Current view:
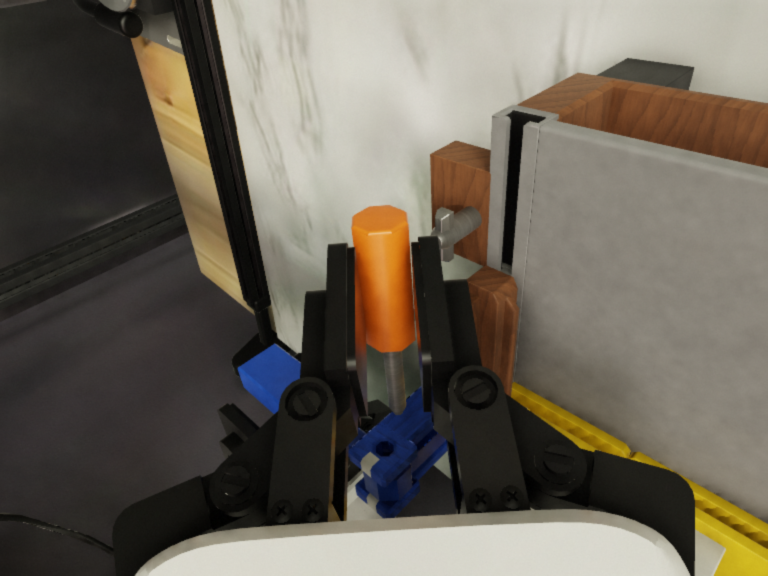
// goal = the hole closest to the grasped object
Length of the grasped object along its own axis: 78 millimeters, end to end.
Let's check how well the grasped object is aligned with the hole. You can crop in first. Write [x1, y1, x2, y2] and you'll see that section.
[330, 320, 490, 480]
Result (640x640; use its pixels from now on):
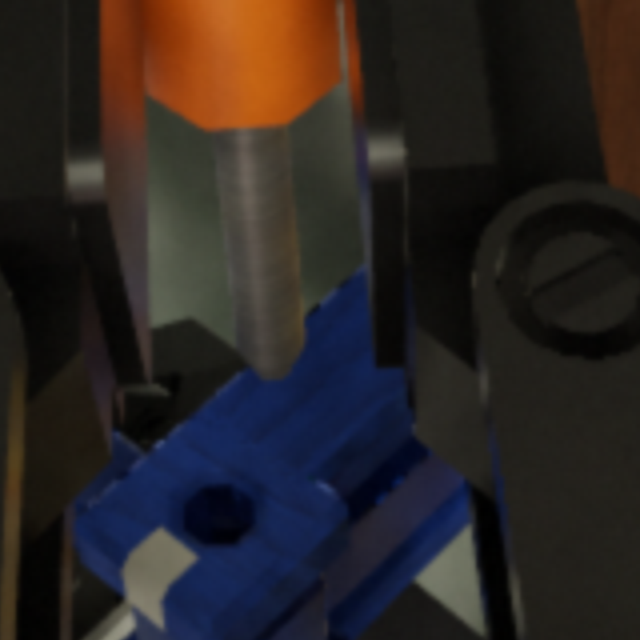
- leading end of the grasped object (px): (273, 370)
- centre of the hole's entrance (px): (217, 507)
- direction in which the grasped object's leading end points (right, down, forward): [0.08, 0.80, 0.60]
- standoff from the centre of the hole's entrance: 16.5 mm
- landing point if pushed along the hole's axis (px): (283, 487)
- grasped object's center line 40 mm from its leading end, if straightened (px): (245, 28)
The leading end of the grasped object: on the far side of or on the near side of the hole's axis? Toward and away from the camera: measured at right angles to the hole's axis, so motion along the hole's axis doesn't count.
far side
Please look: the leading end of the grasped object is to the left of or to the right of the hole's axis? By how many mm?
right, 6.2 mm
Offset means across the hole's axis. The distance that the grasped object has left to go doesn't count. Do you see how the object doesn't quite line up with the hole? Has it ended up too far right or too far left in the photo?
It's ended up too far right.
